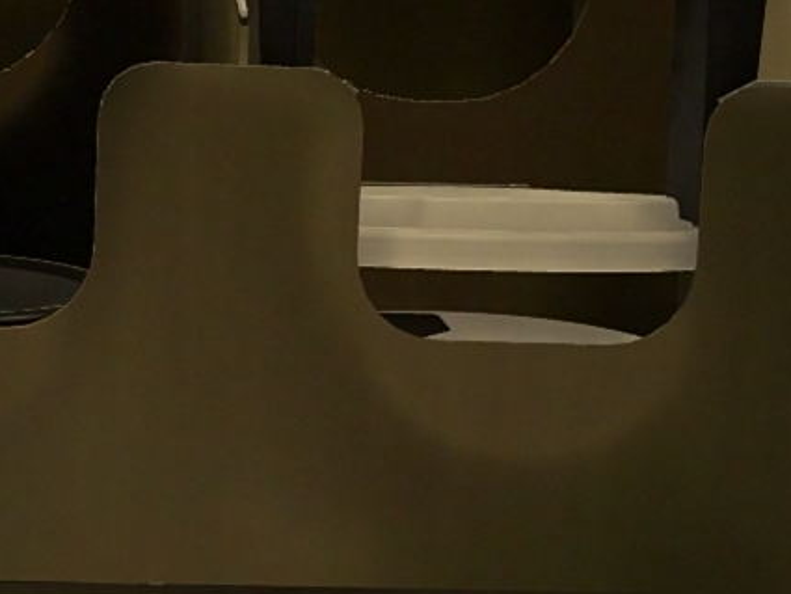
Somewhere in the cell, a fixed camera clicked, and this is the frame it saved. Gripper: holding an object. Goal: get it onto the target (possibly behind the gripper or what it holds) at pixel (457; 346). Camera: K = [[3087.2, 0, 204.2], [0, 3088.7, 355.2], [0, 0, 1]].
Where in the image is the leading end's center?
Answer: (464, 259)
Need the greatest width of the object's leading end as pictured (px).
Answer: 507
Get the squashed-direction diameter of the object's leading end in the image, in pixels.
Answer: 20
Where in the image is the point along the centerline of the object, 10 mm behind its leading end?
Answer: (465, 203)
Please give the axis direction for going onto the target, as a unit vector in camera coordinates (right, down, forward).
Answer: [-0.04, 0.98, 0.18]
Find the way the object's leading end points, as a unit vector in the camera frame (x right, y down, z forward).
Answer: [-0.02, 1.00, 0.07]
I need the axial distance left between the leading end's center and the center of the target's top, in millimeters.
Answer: 17
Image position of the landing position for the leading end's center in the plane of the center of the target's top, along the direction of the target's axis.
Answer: (459, 349)
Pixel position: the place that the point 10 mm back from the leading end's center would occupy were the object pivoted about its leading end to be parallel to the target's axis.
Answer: (467, 203)
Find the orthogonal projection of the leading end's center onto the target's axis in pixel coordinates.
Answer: (462, 256)
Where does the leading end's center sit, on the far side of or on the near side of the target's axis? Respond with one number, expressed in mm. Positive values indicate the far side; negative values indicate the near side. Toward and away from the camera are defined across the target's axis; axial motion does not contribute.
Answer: -3
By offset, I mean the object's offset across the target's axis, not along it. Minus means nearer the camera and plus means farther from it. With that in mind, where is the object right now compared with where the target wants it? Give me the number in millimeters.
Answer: -3 mm
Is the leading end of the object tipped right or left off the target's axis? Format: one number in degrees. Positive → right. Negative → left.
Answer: +1.4
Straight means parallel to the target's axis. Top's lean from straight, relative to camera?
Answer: 6.4° away from the camera.
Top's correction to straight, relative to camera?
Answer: 6.4° toward the camera.
